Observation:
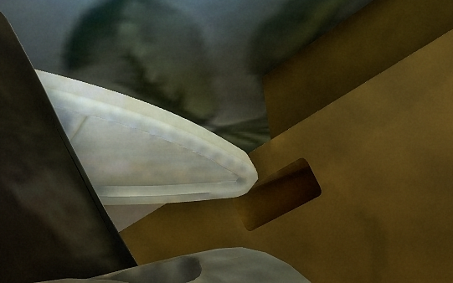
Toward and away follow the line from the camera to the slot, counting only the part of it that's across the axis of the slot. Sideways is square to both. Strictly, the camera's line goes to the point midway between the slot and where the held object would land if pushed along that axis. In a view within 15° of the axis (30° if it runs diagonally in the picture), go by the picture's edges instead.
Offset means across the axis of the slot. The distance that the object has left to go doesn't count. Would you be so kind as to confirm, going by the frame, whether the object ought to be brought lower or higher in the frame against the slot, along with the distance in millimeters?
Lower, 2.6 mm
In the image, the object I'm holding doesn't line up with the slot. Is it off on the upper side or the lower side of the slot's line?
upper
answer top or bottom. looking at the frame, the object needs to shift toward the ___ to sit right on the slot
bottom
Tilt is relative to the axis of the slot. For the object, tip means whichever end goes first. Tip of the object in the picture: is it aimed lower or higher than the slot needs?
lower
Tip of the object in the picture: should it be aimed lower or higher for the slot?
higher
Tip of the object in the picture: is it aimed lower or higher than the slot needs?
lower
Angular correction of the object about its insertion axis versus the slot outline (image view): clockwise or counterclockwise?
clockwise
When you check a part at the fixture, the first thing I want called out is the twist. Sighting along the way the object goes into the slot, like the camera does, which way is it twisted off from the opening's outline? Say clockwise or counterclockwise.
counterclockwise
